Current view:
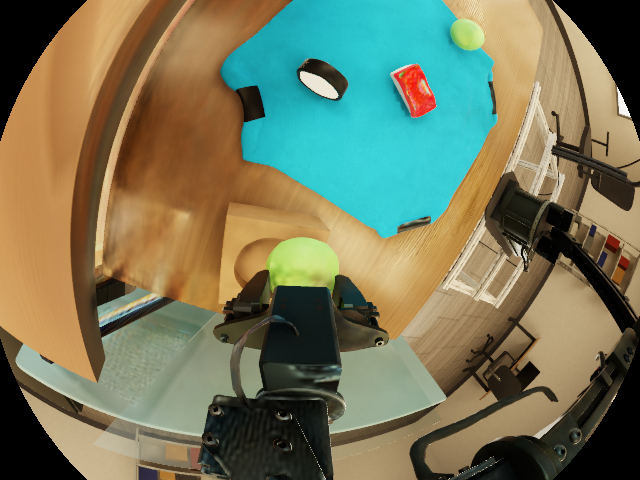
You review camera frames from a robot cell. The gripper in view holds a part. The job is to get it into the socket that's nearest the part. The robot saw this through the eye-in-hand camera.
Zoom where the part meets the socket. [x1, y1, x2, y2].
[200, 130, 420, 350]
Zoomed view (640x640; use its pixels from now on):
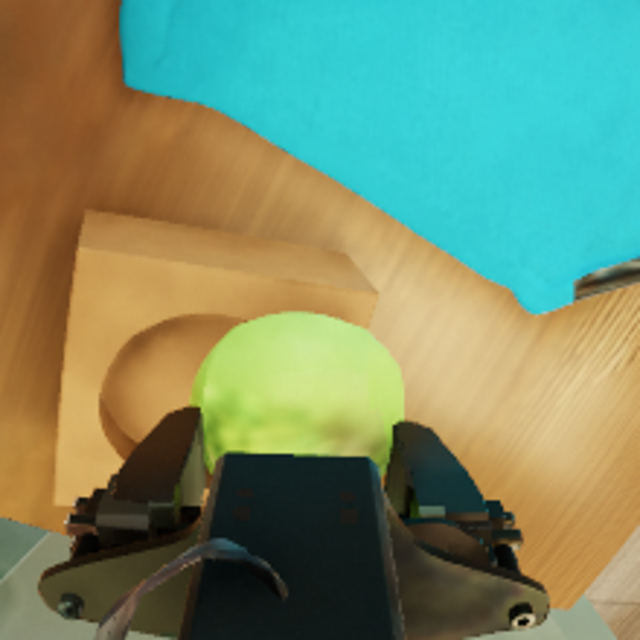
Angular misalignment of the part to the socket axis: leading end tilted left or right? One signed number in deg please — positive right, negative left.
13.5
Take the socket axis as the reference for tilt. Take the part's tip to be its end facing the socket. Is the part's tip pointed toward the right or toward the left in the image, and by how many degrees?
Toward the right, 13.5°
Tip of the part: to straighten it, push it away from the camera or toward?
Toward
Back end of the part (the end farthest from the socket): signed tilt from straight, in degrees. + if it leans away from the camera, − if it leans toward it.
-2.8°
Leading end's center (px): [299, 409]
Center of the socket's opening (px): [202, 409]
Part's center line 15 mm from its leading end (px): [299, 439]
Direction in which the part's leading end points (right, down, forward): [-0.06, -0.45, 0.89]
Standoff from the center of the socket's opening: 15.1 mm
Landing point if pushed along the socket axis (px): [288, 382]
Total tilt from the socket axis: 13.8°
